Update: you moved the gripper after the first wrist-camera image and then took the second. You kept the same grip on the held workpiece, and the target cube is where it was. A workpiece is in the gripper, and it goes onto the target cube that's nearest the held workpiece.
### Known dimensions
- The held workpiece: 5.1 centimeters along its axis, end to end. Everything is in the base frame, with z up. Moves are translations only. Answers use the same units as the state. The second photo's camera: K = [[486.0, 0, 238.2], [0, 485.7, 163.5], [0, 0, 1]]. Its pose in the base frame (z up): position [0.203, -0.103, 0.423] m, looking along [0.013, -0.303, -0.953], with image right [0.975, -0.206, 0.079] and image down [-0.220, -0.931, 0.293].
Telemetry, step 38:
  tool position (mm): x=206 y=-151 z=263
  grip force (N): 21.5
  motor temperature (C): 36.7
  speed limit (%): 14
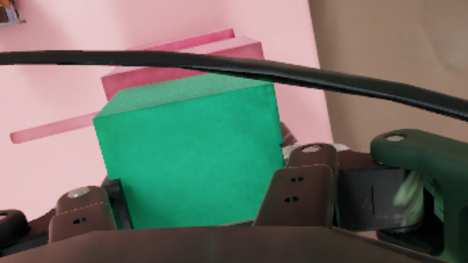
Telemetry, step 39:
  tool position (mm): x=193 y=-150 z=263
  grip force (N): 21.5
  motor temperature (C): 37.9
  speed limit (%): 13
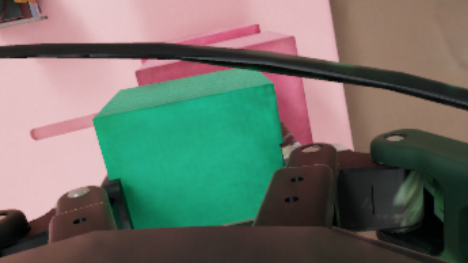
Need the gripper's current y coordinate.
-150 mm
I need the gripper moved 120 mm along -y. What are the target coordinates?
x=193 y=-270 z=263
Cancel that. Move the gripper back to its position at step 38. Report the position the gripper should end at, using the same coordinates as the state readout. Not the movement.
x=206 y=-151 z=263
